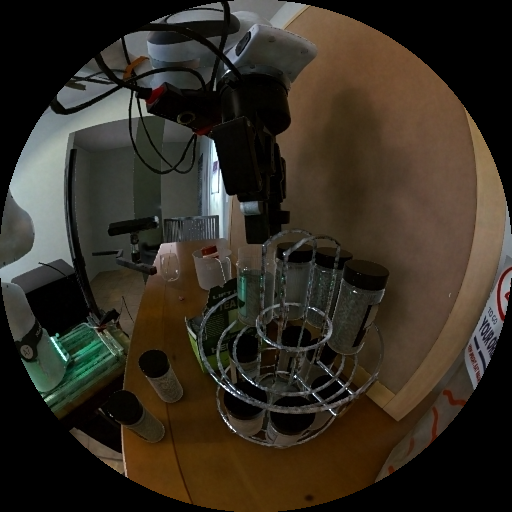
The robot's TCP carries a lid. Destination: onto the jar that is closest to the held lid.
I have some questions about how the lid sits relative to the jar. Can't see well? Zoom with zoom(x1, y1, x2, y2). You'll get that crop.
zoom(210, 190, 320, 300)
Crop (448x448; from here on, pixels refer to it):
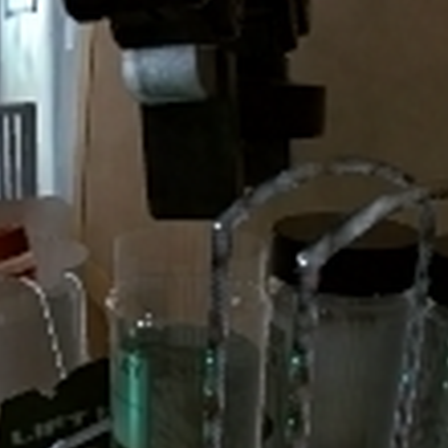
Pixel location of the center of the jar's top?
[189, 294]
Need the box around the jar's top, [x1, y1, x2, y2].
[108, 270, 270, 324]
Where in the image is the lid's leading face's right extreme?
[324, 133]
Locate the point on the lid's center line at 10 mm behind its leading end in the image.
[239, 89]
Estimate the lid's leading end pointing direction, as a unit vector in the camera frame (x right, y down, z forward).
[-0.03, 0.95, 0.30]
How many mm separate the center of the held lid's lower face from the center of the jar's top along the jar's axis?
44.6 mm
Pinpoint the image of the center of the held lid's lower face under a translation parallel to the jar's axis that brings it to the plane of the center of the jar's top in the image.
[231, 295]
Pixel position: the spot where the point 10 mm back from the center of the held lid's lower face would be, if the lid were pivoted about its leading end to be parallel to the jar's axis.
[238, 89]
